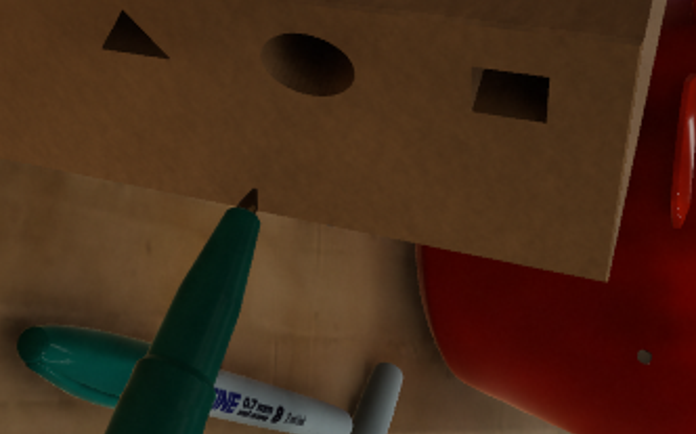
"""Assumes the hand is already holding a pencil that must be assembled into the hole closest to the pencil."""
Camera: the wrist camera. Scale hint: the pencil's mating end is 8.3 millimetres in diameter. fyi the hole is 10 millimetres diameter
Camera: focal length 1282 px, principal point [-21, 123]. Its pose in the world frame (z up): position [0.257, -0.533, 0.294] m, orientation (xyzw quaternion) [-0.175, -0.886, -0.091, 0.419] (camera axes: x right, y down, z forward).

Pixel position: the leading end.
[255, 189]
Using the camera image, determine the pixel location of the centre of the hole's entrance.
[307, 65]
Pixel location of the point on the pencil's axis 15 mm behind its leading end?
[201, 319]
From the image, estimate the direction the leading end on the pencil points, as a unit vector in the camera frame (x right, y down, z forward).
[0.43, -0.82, 0.38]
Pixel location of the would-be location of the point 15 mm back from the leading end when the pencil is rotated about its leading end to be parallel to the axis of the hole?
[206, 314]
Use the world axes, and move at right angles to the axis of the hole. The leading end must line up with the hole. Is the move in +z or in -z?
+z
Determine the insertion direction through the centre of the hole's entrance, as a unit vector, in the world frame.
[-0.88, -0.47, 0.00]
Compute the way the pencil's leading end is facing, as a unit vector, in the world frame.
[-0.84, -0.54, 0.08]
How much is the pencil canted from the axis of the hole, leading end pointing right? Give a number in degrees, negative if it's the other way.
1
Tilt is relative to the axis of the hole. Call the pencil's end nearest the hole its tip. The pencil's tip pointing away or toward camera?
toward
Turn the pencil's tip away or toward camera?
away
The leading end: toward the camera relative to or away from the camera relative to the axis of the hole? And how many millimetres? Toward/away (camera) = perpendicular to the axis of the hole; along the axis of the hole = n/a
2.1 mm away
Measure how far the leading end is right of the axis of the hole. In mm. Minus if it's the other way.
-0.4
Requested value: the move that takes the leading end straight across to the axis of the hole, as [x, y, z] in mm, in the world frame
[0.7, -1.4, 1.5]
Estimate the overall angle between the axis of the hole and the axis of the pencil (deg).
7
